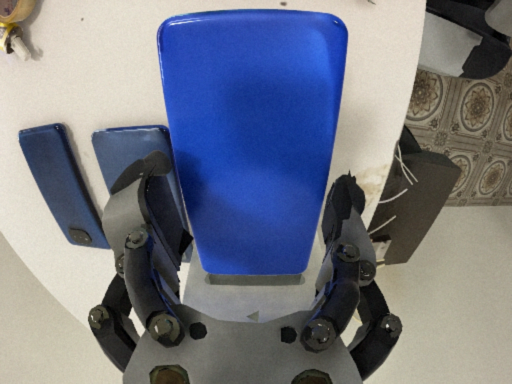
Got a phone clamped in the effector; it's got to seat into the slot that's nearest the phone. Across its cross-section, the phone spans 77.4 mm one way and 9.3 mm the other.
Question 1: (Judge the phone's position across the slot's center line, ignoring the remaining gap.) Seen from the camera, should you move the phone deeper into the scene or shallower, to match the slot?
Deeper
